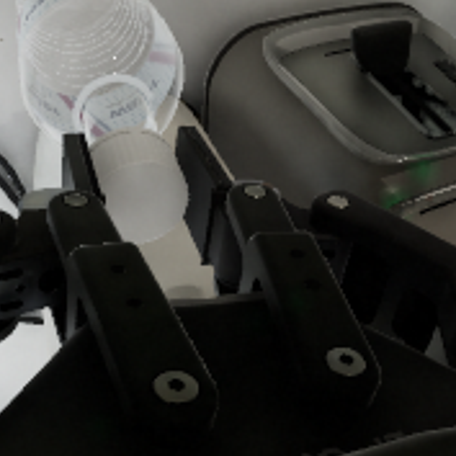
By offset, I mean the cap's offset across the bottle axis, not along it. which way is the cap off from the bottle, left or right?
left
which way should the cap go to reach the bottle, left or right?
right
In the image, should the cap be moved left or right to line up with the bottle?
Right
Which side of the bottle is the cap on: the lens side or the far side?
the lens side
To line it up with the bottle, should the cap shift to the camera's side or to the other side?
the other side
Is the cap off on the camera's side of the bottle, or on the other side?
the camera's side
